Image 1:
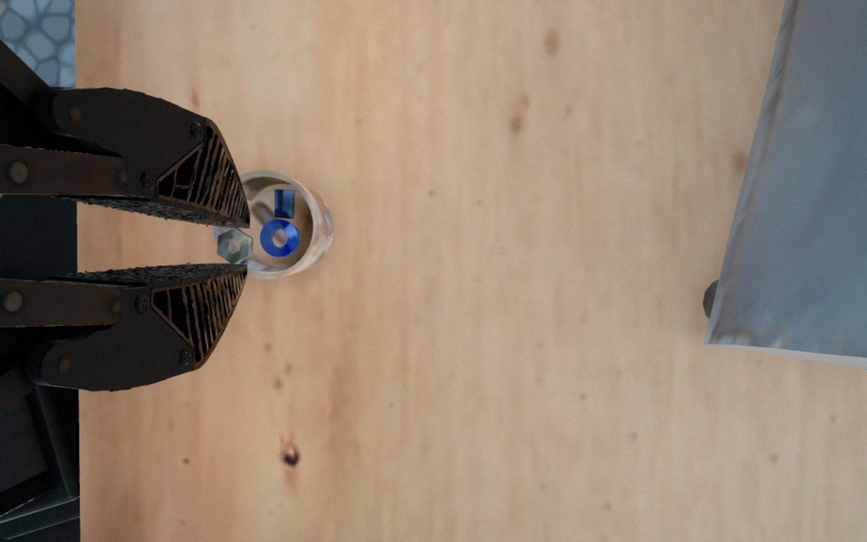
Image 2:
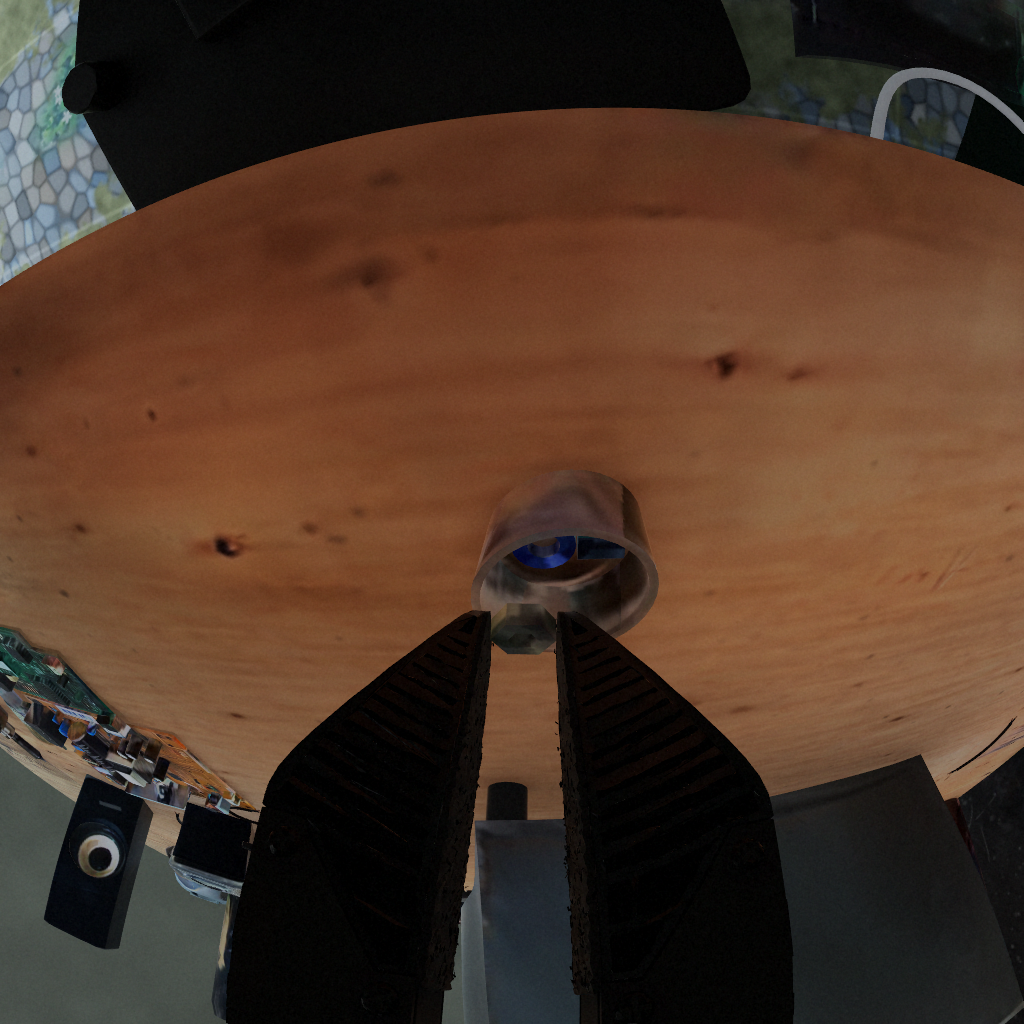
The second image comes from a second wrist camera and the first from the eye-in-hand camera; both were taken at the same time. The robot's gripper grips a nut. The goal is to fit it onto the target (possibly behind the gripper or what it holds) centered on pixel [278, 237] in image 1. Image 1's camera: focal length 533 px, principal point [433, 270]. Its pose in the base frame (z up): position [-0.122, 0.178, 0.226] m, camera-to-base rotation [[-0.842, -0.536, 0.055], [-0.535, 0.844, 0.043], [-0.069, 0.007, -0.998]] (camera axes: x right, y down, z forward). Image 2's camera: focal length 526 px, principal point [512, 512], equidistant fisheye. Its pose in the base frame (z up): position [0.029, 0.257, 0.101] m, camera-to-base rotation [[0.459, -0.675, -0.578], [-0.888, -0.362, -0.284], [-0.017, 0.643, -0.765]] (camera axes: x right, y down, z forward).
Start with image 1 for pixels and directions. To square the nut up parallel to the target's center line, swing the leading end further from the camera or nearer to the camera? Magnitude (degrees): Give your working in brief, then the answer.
If it were straight, the nut would be seen about 24° from end-on
It's seen about 19° from end-on
Its tail end leans 24 - 19 = 5° nearer to the camera, so its leading end points further from the camera
Answer: 5 deg nearer
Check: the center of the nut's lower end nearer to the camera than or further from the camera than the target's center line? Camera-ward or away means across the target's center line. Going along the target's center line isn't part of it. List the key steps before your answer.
Image 1: leading end at [237, 246], target at [278, 237]
Image 2: leading end at [523, 619], target at [543, 546]
Let g be the gap along the axis, d the offset away from image 1's camera, and s the offset downward in image 1
s ≈ 5.1 mm
In image 1 it looks 13.7 mm out along the axis: 0.35 g + 0.94 d - 0.03 s = 13.7
In image 2 it looks 14.6 mm out along the axis: 0.69 g - 0.72 d - 0.07 s = 14.6
Solving: g = 26.7 mm, d = 4.8 mm
Answer: further
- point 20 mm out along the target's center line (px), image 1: [259, 235]
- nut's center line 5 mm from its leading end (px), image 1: [233, 245]
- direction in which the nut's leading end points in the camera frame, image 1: [-0.02, -0.03, 1.00]
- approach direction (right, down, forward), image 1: [0.07, -0.01, 1.00]
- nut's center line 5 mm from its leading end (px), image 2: [523, 640]
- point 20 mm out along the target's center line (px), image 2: [546, 609]
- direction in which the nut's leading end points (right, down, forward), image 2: [0.04, -0.71, 0.71]
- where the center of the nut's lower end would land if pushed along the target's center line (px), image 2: [523, 531]
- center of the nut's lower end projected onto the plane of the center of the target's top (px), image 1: [265, 248]
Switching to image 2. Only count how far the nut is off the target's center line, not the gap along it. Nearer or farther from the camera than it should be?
nearer
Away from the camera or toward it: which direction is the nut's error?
Toward the camera.
